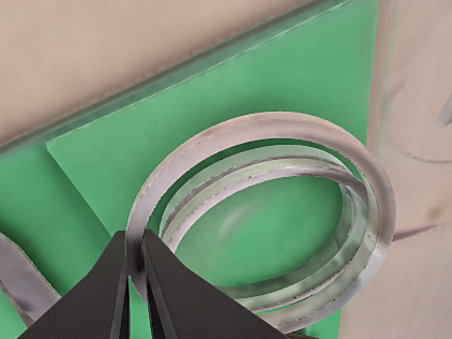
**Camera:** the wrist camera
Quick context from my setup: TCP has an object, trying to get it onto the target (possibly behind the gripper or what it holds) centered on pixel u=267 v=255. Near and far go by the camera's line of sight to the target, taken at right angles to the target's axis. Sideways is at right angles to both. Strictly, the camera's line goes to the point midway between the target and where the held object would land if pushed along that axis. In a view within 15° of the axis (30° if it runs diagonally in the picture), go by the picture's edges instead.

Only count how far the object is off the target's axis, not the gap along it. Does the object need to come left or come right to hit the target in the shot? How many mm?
Right, 1 mm
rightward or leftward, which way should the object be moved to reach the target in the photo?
rightward
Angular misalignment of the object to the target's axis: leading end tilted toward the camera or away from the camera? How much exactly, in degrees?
Away, 8.9°
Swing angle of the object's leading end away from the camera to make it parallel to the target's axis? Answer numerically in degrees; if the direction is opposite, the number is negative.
-8.9
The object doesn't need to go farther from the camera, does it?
Yes, it does.
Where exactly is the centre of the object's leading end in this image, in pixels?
x=254, y=238
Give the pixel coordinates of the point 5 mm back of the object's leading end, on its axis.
x=260, y=247
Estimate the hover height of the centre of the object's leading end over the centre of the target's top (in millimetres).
9 mm
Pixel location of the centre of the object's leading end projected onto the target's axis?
x=277, y=274
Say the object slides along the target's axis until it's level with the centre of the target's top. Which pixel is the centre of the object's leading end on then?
x=244, y=219
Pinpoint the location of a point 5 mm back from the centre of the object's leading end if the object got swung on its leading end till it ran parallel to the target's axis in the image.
x=260, y=248
